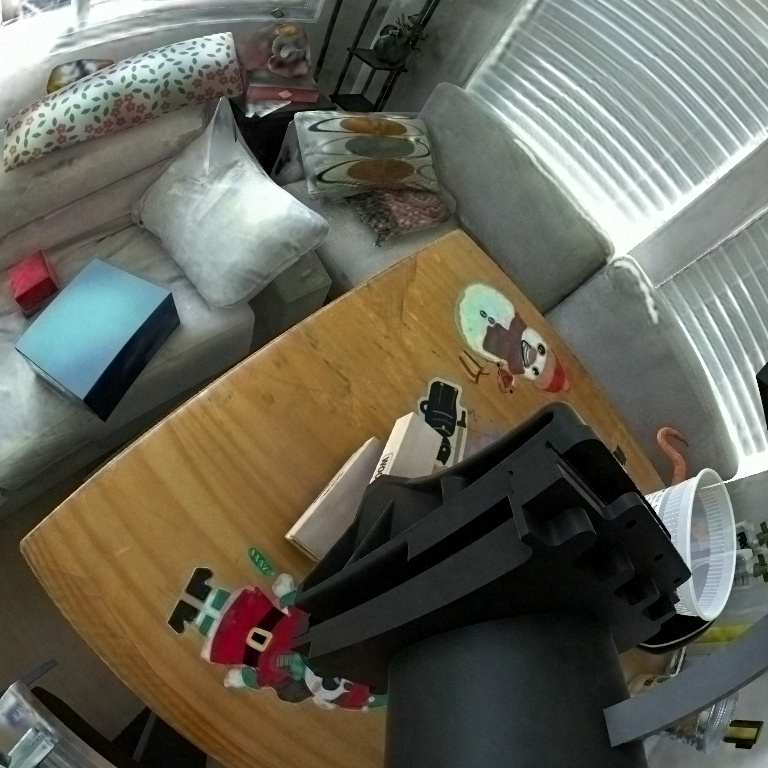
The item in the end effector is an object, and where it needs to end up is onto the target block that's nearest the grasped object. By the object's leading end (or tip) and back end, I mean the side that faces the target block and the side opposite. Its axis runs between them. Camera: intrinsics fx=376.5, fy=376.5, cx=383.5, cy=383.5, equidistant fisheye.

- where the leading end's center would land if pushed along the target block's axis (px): (376, 490)
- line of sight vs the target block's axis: 18°

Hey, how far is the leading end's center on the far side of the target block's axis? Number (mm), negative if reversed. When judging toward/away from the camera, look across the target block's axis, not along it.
+15

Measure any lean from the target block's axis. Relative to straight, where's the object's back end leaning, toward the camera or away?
It's leaning away from the camera.

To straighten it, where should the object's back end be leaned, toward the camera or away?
It should be leaned toward the camera.
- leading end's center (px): (390, 486)

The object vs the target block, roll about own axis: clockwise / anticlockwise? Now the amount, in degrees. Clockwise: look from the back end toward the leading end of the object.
anticlockwise, 10°

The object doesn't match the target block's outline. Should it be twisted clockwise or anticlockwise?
clockwise
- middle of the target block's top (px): (352, 497)
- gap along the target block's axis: 21 mm
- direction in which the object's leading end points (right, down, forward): [-0.60, 0.38, 0.71]
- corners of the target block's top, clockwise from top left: (374, 434), (405, 462), (328, 565), (291, 535)
